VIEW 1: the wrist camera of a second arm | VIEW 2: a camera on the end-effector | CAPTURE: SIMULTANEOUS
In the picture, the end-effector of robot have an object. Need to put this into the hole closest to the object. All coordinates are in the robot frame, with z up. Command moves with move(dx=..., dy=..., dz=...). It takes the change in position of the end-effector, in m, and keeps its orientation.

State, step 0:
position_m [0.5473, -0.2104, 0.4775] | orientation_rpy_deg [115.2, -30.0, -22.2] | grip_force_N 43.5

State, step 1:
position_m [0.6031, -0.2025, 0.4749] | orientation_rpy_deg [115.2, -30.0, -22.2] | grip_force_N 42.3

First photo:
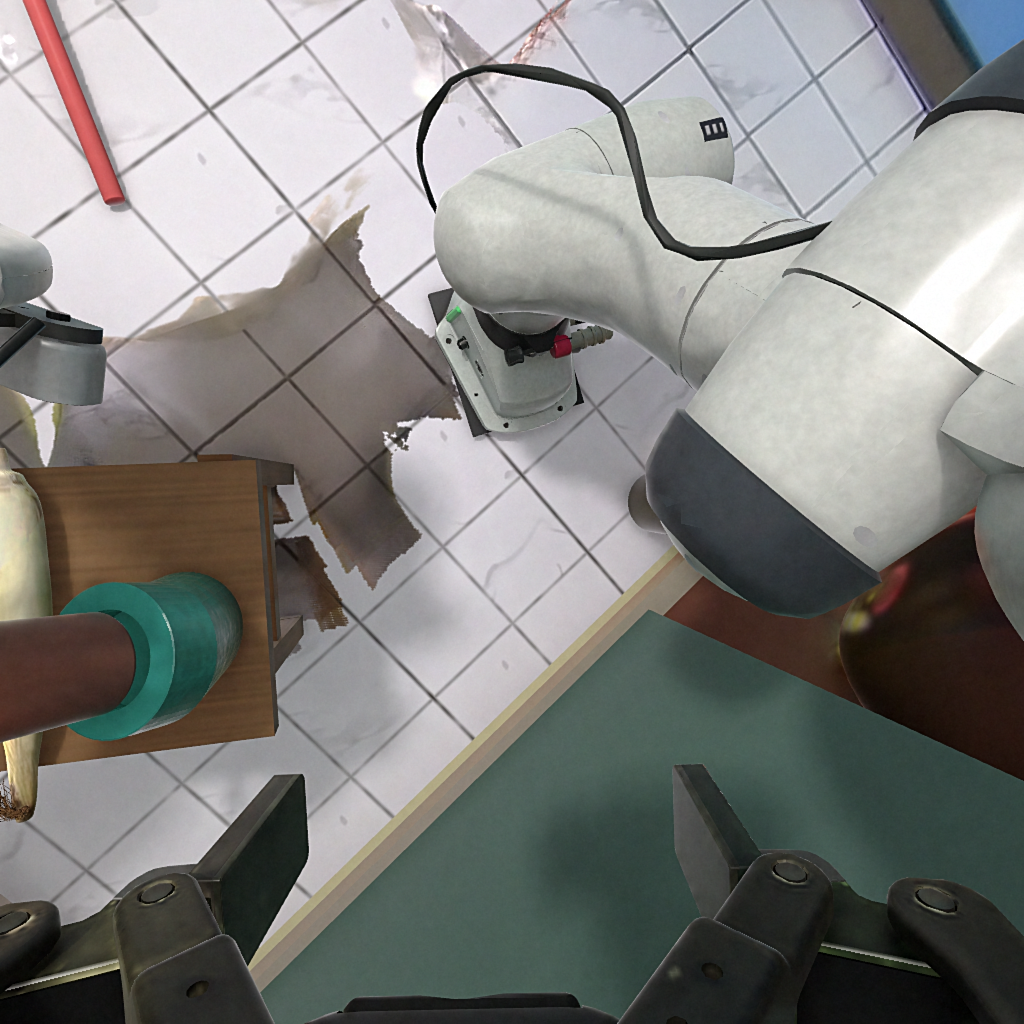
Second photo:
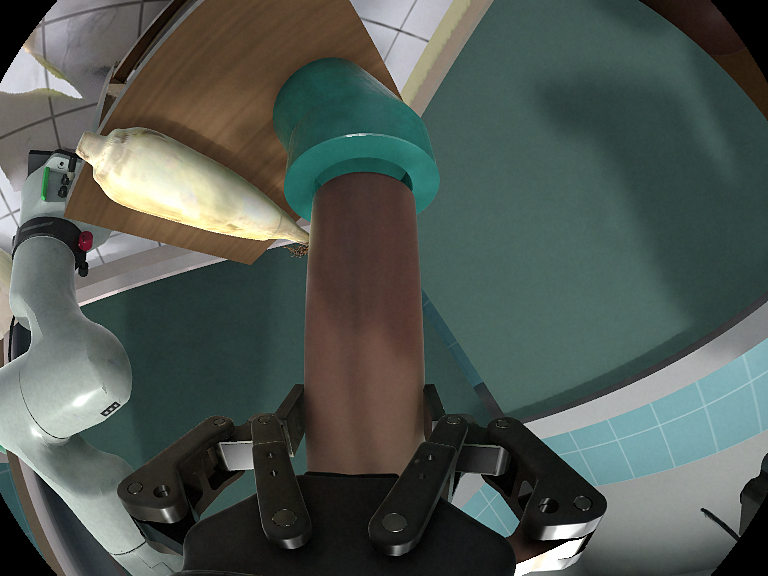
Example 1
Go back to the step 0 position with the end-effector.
move(dx=-0.0558, dy=-0.0079, dz=0.0026)
